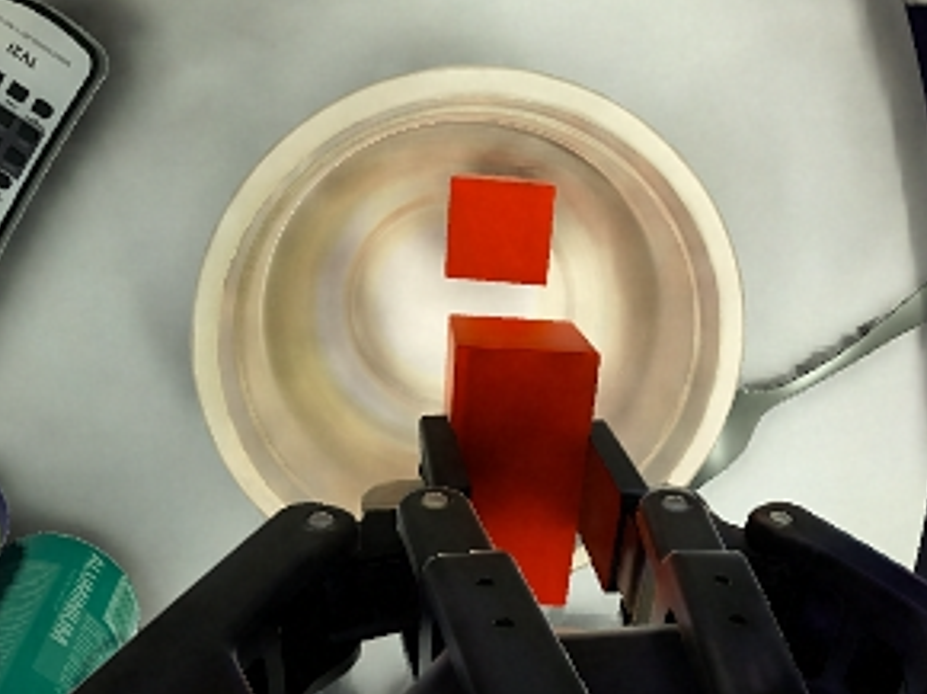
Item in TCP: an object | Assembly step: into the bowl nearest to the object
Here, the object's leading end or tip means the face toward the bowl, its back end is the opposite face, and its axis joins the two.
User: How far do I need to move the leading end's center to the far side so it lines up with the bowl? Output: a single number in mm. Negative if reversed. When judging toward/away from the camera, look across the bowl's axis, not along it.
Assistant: -10.4
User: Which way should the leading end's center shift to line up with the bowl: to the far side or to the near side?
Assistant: Near side
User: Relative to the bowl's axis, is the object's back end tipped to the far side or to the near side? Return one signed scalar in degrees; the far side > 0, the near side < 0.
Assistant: -5
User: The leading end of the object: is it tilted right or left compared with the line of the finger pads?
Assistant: Right
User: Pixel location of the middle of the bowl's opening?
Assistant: x=476, y=359
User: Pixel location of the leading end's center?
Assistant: x=501, y=436
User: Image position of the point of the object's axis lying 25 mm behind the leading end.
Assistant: x=513, y=478
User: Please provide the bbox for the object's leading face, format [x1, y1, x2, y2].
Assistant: [434, 313, 573, 545]
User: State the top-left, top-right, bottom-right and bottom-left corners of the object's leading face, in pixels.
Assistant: x=448, y=313, x=573, y=320, x=546, y=545, x=434, y=542
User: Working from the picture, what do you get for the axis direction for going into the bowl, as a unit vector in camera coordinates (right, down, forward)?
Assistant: [-0.06, -0.49, 0.87]
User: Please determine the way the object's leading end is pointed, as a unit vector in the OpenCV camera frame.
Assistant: [-0.03, -0.42, 0.91]
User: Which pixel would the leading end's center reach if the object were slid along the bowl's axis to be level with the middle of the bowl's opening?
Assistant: x=487, y=393
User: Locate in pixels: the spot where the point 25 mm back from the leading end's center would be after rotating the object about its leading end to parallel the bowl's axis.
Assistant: x=517, y=486
